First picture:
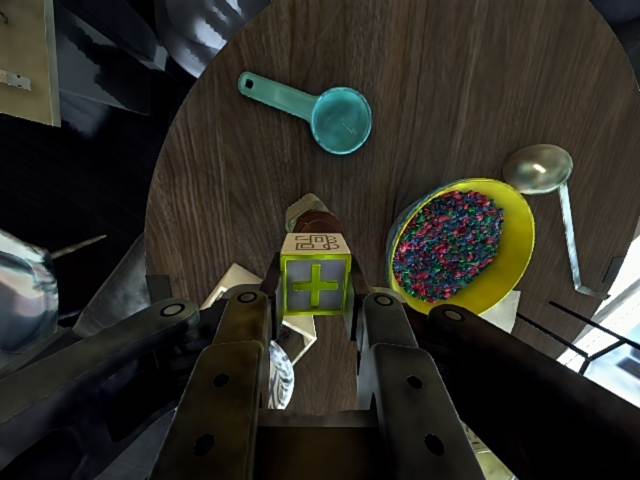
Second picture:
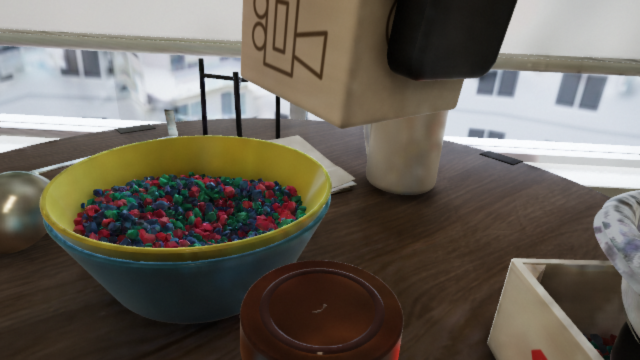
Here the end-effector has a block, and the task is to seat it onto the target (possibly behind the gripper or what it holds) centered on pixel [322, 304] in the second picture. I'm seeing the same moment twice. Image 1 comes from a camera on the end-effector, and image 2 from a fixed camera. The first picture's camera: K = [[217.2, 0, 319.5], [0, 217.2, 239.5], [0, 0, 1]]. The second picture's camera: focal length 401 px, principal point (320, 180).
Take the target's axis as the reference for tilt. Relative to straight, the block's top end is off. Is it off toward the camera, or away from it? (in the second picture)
toward

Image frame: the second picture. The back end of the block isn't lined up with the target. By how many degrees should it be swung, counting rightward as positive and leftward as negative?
-4°

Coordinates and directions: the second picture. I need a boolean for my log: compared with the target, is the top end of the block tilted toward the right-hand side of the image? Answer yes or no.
yes

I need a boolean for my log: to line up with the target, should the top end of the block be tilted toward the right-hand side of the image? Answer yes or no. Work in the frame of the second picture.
no

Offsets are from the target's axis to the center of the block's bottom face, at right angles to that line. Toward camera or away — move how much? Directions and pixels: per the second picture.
13.0 mm away from the camera.

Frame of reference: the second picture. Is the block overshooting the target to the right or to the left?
right
